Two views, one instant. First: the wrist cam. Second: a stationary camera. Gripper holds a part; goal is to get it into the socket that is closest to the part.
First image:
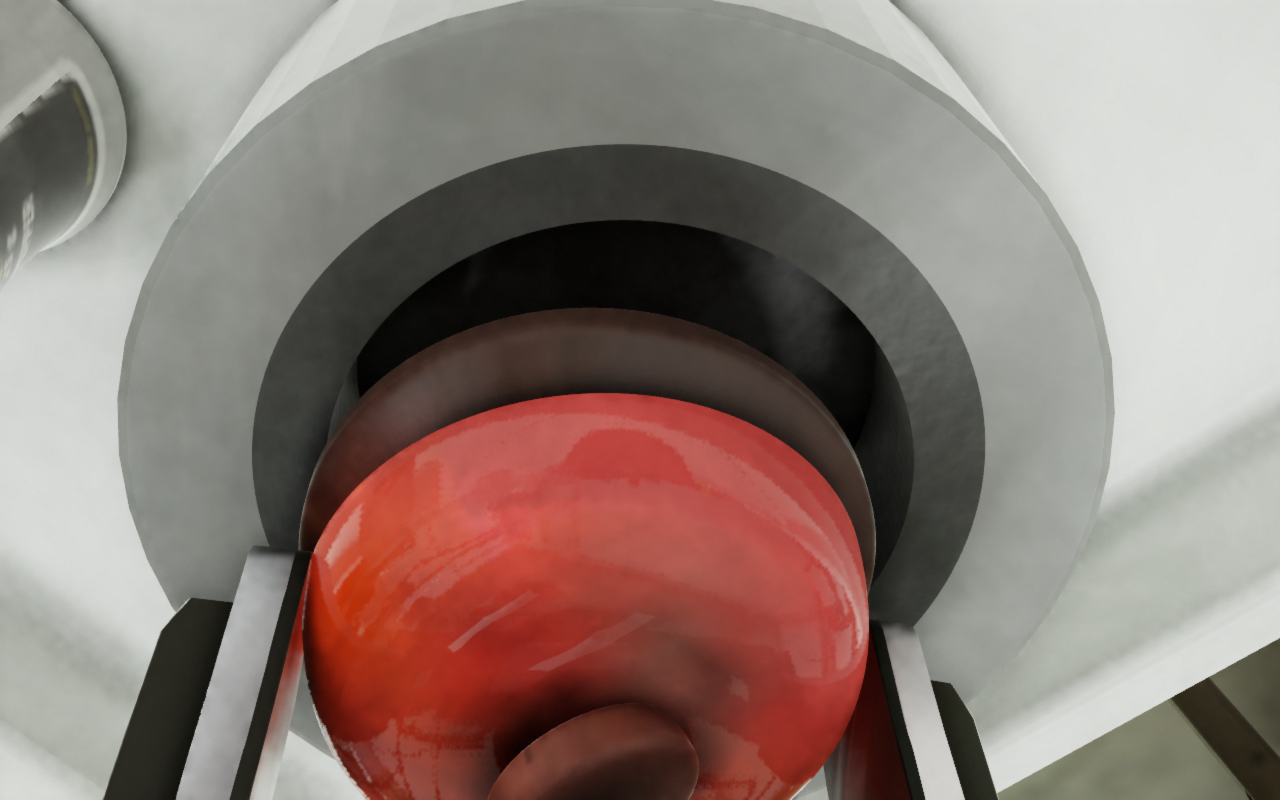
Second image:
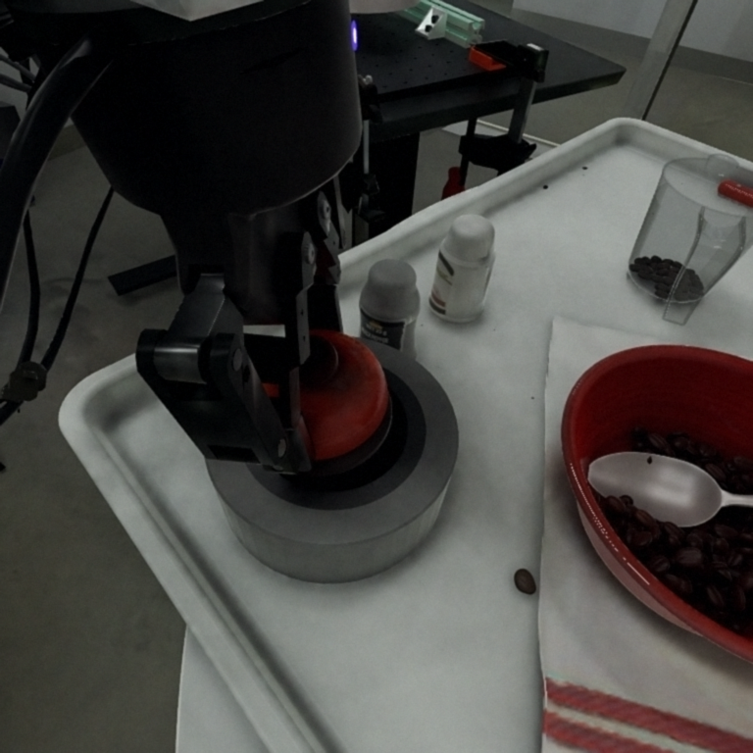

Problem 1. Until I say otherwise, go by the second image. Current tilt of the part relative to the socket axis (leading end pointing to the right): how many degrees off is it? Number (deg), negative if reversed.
3
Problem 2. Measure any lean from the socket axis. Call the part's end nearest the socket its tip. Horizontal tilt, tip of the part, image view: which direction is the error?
Right
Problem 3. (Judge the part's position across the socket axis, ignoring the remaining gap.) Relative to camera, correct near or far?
Near
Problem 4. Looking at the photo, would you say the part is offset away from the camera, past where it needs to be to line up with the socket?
Yes
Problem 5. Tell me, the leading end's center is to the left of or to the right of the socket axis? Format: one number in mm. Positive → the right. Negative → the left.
-6.7
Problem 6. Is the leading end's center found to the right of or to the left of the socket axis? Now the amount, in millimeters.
6.7 mm left
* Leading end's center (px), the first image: (589, 551)
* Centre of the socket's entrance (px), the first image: (621, 490)
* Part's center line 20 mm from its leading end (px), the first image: (591, 662)
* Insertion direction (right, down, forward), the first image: [-0.03, -0.51, 0.86]
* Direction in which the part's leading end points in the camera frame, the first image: [-0.04, -0.55, 0.83]
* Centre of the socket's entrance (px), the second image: (333, 423)
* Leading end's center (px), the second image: (319, 412)
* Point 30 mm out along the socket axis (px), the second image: (332, 385)
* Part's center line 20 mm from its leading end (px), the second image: (316, 387)
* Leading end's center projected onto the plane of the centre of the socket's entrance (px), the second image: (319, 416)
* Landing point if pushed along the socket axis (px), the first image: (589, 534)
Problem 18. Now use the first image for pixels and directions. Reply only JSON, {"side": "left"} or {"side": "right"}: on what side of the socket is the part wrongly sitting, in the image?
{"side": "left"}
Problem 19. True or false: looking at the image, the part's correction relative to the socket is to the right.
True
